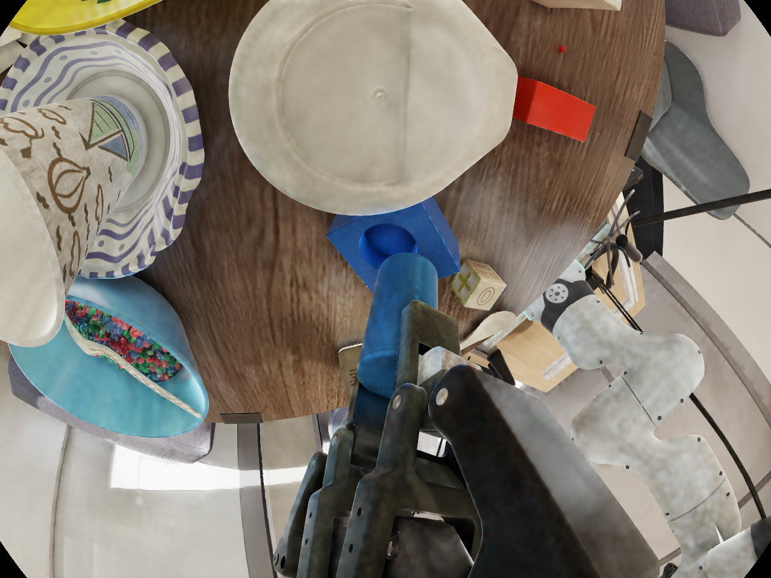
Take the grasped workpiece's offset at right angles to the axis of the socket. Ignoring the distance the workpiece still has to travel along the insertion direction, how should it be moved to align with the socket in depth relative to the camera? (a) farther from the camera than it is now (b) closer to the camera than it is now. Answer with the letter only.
a

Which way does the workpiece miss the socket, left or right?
right

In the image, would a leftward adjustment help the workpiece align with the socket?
Yes

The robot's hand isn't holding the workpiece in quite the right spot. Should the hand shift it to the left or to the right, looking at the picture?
It should shift it to the left.
